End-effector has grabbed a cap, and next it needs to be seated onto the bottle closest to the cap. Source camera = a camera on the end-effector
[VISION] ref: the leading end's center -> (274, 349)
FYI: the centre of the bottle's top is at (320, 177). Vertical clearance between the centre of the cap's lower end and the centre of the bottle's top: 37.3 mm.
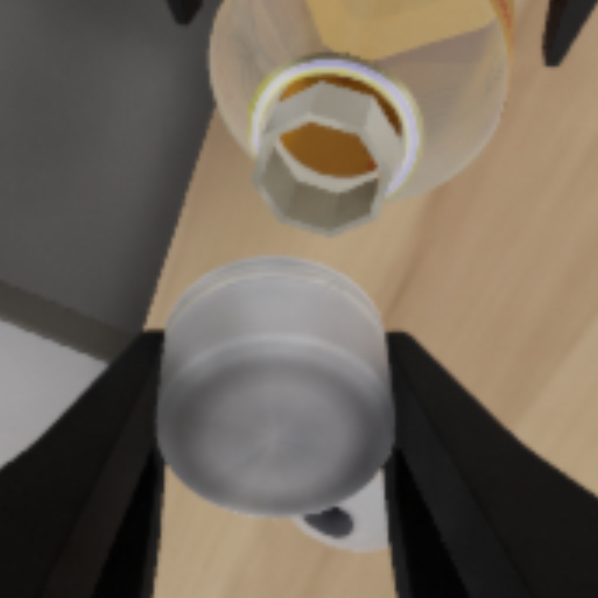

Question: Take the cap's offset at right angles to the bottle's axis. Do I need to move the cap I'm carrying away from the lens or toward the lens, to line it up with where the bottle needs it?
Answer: I need to move it toward the lens.
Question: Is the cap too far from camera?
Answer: Yes
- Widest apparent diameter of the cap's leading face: 224 px
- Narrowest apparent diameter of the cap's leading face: 177 px
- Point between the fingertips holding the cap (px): (273, 367)
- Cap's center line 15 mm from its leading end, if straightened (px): (247, 434)
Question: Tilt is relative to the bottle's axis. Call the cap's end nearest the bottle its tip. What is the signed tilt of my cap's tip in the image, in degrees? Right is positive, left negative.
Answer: -11°
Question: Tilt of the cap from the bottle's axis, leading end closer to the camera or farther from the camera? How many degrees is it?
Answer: Farther, 6°
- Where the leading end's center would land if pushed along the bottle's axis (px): (319, 202)
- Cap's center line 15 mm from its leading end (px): (275, 431)
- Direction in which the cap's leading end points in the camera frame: [0.02, -0.46, 0.89]
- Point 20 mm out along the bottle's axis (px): (298, 246)
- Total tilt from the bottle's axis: 13°
